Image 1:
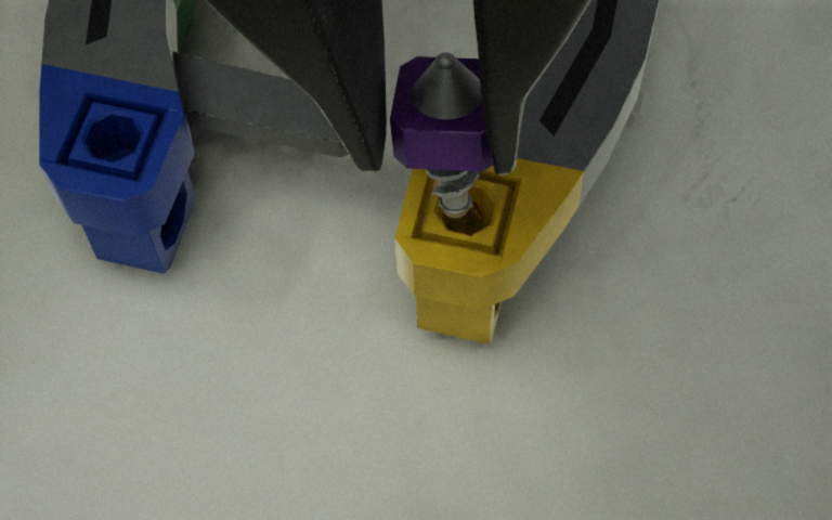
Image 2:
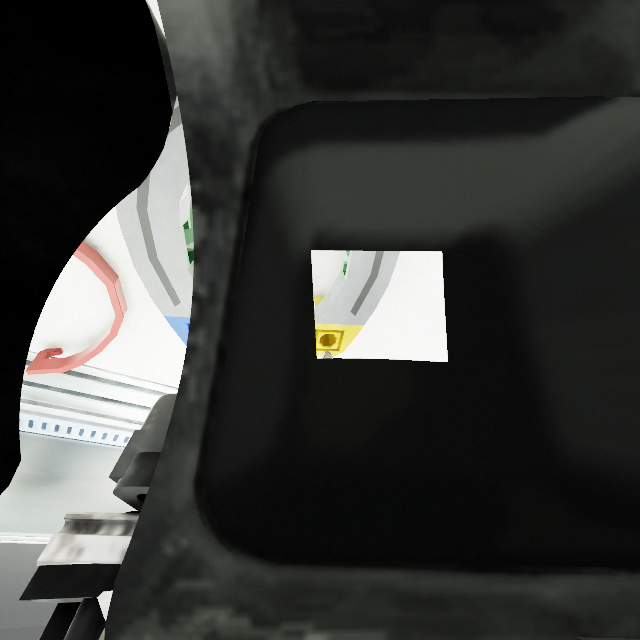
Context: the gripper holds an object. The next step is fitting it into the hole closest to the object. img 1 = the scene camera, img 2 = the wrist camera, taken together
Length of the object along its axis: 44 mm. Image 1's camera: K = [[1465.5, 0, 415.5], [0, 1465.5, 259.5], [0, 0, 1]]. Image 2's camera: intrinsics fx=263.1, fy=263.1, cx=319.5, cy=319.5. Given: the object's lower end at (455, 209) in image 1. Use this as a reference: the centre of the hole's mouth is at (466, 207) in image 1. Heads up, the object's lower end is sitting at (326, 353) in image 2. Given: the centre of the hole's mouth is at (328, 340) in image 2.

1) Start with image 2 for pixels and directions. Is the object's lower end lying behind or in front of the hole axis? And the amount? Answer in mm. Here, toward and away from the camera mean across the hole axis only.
Behind, 5 mm
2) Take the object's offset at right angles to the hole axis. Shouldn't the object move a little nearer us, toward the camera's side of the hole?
Yes
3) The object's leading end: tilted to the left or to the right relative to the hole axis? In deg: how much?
Right, 2°
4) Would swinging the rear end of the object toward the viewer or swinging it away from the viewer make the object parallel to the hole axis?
Away
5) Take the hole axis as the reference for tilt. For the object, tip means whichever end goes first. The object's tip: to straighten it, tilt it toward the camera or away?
Toward, by 11°.
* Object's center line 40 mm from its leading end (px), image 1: (446, 71)
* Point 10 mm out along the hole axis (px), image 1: (466, 184)
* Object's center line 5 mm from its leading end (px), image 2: (326, 357)
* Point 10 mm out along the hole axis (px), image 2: (329, 350)
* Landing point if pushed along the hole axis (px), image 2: (325, 346)
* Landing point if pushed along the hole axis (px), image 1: (455, 226)
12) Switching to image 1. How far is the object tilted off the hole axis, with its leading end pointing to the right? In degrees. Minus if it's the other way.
3
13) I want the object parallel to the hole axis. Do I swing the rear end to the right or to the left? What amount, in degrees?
Right, 3°
